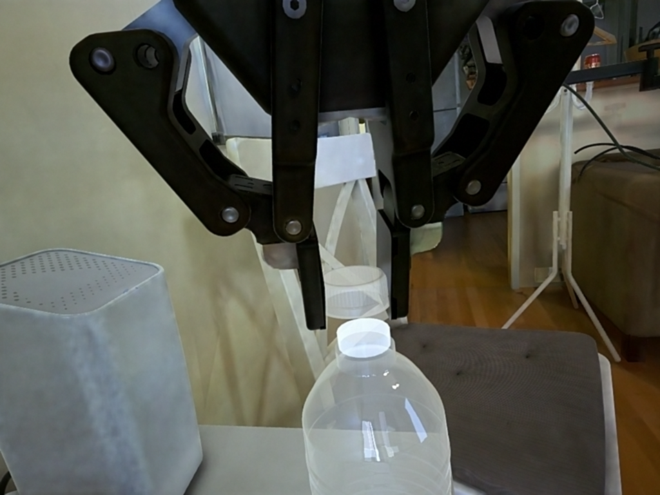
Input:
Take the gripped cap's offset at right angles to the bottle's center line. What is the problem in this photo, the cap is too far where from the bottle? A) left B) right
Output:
A
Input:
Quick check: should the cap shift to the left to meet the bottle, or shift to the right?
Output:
It should shift to the right.
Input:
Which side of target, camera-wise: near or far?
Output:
Near.
